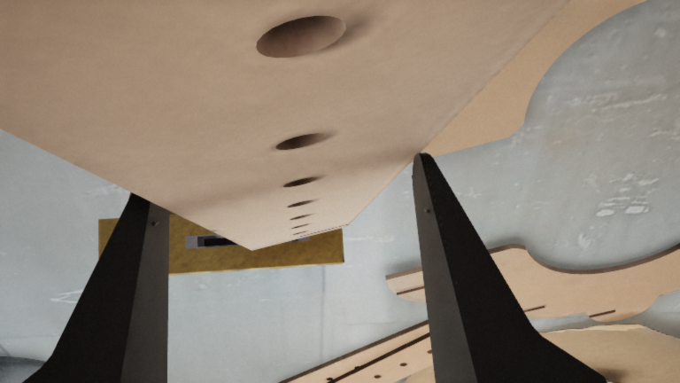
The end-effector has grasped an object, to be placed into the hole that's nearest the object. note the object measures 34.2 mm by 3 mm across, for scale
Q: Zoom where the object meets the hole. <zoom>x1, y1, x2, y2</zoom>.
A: <zoom>120, 30, 440, 350</zoom>
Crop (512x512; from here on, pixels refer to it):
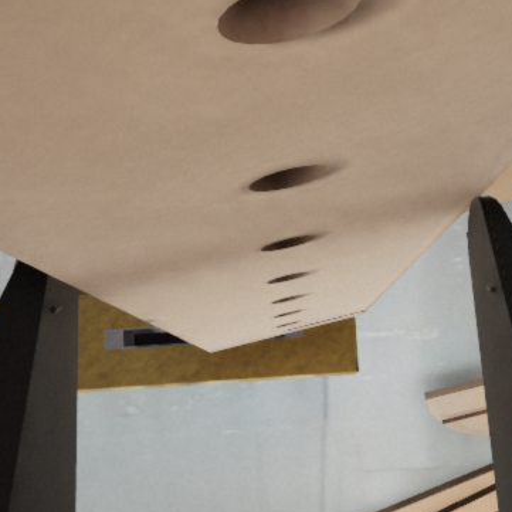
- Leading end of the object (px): (285, 326)
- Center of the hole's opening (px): (204, 333)
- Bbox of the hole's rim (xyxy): [123, 320, 284, 346]
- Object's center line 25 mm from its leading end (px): (285, 317)
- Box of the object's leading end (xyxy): [207, 301, 363, 352]
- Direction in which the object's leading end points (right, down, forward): [-0.07, 0.14, 0.99]
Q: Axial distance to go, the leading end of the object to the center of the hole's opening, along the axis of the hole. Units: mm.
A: Unclear when looking along the axis: roughly 0 to 3 mm. A look from the side would settle it.
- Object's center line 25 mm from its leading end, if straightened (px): (282, 316)
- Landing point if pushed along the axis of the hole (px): (285, 326)
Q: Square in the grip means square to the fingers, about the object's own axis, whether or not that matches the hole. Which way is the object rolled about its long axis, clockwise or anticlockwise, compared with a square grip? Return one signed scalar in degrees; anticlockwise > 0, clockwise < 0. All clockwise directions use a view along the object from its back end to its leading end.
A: 11
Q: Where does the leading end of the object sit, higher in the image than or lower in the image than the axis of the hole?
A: Higher
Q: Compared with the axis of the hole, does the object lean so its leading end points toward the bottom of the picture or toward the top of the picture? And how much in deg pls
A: 0 degrees
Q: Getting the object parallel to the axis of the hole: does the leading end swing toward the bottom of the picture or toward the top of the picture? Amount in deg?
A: 0 degrees
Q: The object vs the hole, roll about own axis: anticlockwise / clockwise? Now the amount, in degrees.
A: Anticlockwise, 11 degrees
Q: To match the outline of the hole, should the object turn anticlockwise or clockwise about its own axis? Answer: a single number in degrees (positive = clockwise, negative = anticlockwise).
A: 11
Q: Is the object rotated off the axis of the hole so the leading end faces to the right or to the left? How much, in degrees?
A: Left, 1 degree
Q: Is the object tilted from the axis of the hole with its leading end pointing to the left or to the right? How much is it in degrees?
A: Left, 1 degree
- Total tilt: 1 degree
